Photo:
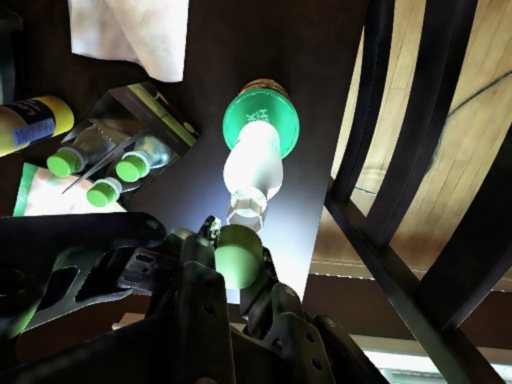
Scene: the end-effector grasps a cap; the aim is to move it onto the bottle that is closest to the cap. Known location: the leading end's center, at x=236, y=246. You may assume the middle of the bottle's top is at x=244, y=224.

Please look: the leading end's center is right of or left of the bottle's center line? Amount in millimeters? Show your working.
Leading end at x=236, y=246, bottle at x=244, y=224
Gap along the axis ≈ 20.5 mm
Pushed straight on, it lands at x=240, y=223
Its miss has a component of 4.3 px left
Scale that way ≈ 1.72 px/mm
Offset = 4.3 / 1.72 = 2.5 mm
Answer: left, 2.5 mm

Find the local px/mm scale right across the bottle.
1.7

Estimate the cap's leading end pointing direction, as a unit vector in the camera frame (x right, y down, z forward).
[0.05, -0.42, 0.91]

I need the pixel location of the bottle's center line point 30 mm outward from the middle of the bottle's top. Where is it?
x=238, y=260

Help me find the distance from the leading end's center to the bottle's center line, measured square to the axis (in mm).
2.5 mm
